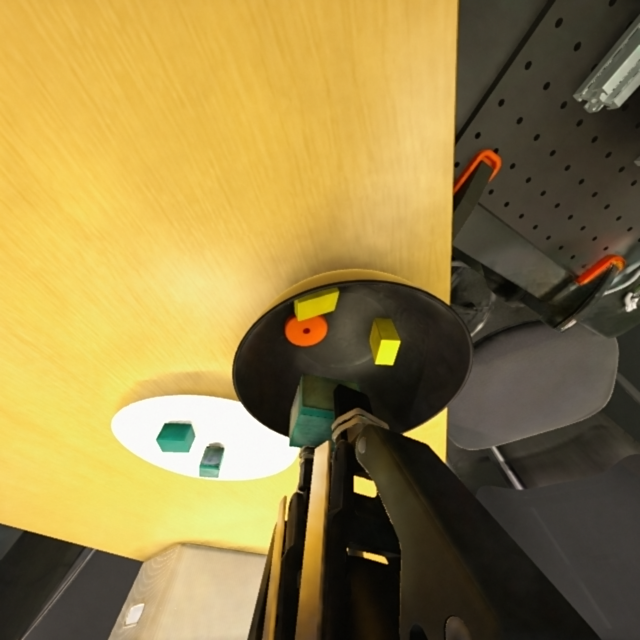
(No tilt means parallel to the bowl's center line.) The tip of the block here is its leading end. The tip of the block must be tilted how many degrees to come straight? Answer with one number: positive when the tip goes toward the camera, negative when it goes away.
+7°
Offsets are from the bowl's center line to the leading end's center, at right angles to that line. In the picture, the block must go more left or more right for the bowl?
More right
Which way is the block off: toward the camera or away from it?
Toward the camera, 3.5 mm.
